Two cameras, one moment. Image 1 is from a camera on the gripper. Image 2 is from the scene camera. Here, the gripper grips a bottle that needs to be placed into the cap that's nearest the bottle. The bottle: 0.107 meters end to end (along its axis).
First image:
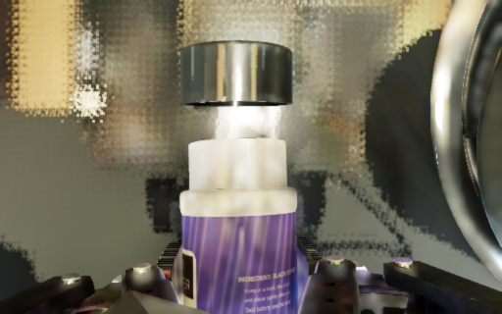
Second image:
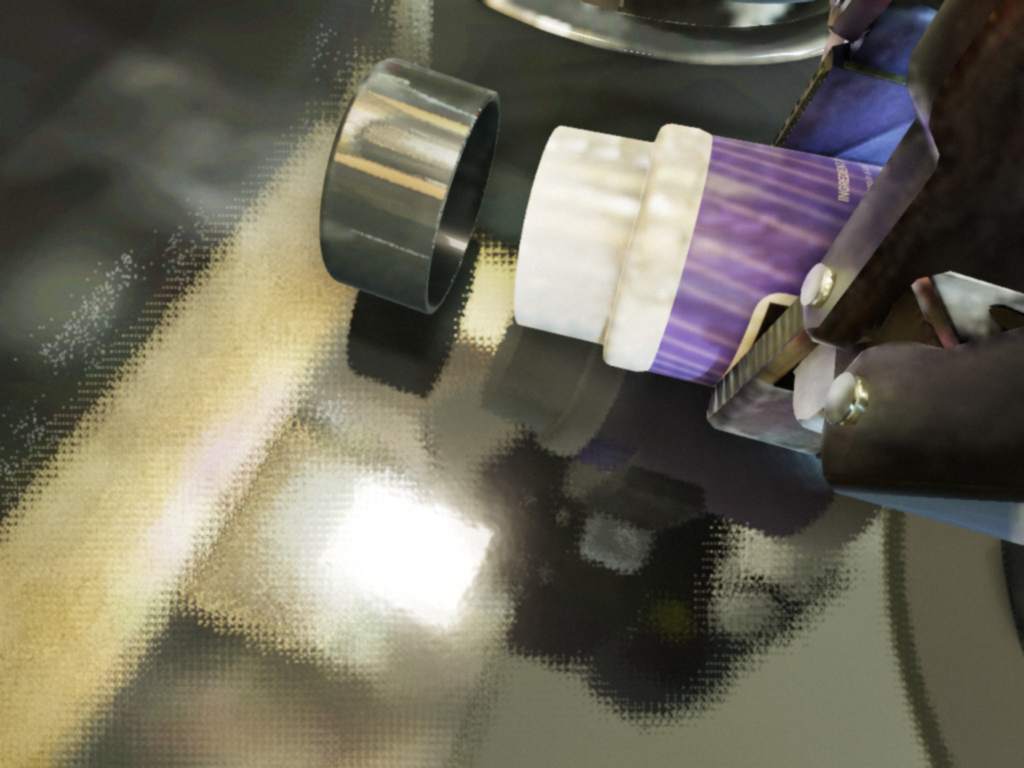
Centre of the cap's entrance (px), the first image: (237, 104)
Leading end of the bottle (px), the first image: (237, 143)
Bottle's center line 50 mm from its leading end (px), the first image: (240, 272)
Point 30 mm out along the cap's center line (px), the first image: (237, 179)
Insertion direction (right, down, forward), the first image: [0.00, -1.00, -0.09]
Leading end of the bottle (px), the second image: (539, 229)
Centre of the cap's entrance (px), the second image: (464, 209)
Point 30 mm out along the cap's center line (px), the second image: (605, 259)
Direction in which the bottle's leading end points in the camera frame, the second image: [-0.96, -0.25, 0.14]
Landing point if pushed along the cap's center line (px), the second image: (464, 202)
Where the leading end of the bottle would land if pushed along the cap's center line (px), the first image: (237, 104)

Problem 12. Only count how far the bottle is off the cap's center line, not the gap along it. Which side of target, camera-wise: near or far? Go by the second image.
Near.

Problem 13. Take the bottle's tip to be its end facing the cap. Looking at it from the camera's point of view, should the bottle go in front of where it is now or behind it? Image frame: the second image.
behind

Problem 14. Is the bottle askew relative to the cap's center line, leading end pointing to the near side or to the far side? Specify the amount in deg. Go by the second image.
Far side, 7 degrees

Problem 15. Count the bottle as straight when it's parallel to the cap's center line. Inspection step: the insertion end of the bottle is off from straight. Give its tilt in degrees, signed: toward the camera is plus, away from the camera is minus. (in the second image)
-7°
